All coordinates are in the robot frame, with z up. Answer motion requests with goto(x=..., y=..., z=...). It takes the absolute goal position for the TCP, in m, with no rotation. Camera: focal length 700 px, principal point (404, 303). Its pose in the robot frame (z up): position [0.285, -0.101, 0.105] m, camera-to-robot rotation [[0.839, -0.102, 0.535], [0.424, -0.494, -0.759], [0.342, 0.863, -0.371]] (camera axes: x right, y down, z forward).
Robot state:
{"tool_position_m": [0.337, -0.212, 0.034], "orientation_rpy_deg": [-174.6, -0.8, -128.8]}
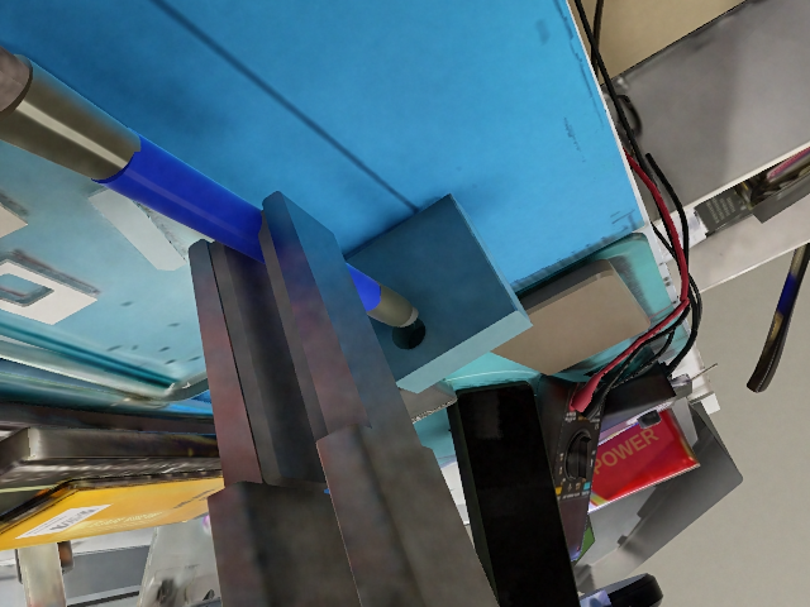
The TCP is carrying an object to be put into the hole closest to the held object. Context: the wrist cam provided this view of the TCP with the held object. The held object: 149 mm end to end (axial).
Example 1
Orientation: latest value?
[-174.6, -0.8, -128.8]

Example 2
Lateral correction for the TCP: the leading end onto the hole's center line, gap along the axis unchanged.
goto(x=0.336, y=-0.213, z=0.038)
